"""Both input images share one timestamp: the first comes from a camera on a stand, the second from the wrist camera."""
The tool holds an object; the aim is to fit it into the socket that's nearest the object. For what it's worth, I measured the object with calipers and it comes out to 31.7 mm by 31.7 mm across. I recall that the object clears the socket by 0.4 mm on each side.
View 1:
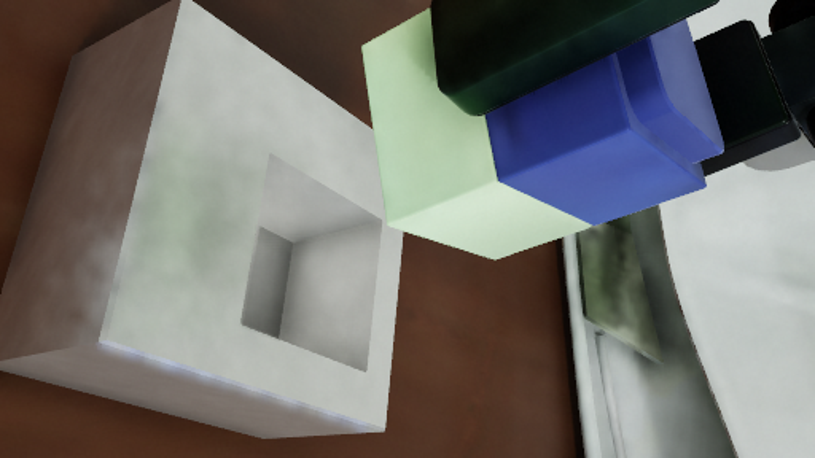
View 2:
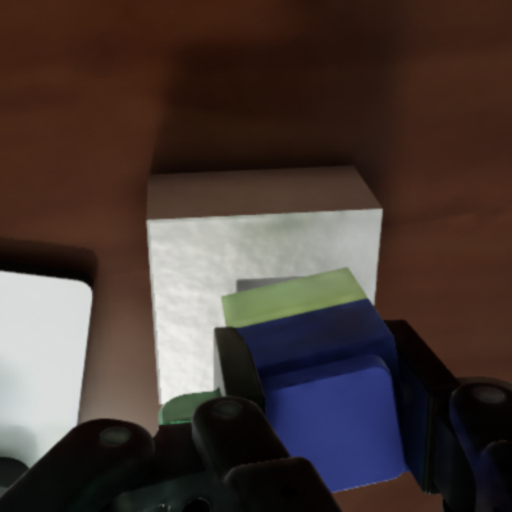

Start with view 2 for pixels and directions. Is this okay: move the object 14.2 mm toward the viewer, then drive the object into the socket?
No. That move goes the wrong way. Tilt the object's rear end 7° away from the viewer, pivoting on its leading end. Turn it 11° clockwise, as seen from its rear end. Move the object 14.2 mm away from the viewer. Then guide it straight in.
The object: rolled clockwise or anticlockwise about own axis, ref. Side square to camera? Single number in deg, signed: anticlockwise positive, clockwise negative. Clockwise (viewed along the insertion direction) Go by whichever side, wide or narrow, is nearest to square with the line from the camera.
-8
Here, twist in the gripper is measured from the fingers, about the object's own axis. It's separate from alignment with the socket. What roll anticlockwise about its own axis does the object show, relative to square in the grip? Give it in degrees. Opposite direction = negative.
12
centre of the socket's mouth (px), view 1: (319, 266)
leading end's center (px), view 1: (430, 158)
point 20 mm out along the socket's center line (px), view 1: (404, 247)
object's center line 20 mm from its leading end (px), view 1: (532, 113)
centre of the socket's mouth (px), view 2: (292, 325)
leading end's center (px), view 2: (296, 338)
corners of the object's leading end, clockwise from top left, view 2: (220, 295), (348, 265), (368, 378), (247, 406)
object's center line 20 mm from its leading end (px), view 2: (310, 377)
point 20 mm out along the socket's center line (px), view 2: (304, 366)
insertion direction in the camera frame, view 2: [-0.06, -0.45, 0.89]
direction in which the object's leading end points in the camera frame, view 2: [-0.05, -0.33, 0.94]
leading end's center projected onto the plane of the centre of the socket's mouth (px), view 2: (280, 285)
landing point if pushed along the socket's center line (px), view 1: (315, 192)
